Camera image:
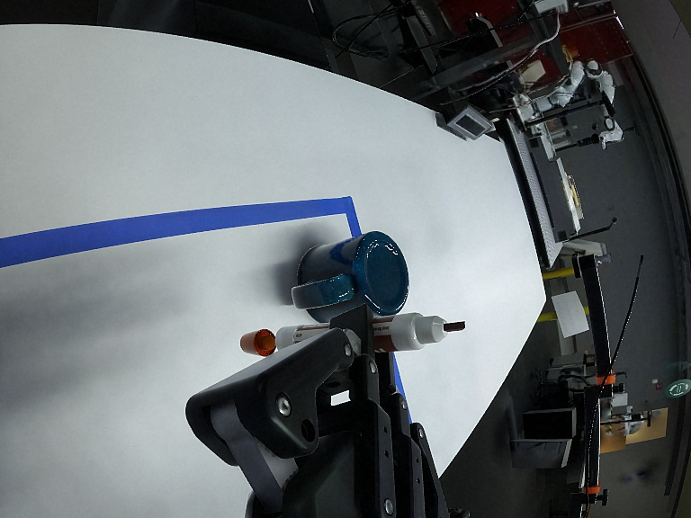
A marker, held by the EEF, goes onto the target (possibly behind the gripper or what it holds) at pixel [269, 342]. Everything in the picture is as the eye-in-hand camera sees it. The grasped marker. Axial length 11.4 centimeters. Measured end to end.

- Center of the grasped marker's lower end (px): x=286, y=340
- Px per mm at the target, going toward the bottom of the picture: 1.5
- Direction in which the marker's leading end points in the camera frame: [-0.77, 0.20, 0.61]
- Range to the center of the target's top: 23.3 cm
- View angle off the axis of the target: 34 deg
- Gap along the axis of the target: 19 mm
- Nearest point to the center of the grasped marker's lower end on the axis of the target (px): x=286, y=341
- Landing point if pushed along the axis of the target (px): x=269, y=341
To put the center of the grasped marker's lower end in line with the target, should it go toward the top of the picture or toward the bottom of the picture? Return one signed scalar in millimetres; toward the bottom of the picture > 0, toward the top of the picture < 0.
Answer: 1
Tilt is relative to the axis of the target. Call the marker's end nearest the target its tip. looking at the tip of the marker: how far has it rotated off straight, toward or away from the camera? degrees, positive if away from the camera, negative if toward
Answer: -4°
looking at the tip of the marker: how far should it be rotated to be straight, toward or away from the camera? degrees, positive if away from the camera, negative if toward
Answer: +4°
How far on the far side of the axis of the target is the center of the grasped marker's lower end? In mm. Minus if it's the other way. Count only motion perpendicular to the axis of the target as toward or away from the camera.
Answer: 0
